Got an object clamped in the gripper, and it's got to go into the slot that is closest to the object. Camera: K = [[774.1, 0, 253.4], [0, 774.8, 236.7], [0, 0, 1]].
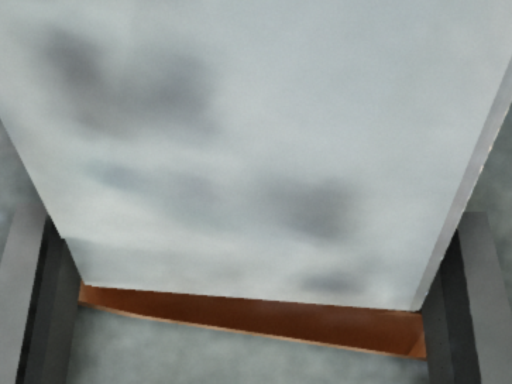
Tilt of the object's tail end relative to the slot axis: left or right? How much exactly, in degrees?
Left, 3.3°
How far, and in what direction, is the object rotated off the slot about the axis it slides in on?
2.9 degrees counterclockwise
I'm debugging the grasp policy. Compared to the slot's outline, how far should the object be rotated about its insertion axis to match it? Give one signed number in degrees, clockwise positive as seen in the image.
2.9°
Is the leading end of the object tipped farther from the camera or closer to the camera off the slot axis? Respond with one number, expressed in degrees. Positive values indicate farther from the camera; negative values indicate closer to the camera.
-0.9
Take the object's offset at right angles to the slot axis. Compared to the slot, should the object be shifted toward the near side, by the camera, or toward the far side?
Toward the near side, 1.5 mm.
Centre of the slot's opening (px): (253, 310)
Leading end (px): (252, 291)
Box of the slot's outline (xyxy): [79, 261, 431, 357]
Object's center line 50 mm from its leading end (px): (237, 59)
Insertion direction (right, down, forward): [-0.03, 0.46, 0.89]
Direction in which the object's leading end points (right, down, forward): [0.02, 0.47, 0.88]
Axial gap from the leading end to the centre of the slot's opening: 3.5 mm
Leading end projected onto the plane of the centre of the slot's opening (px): (251, 300)
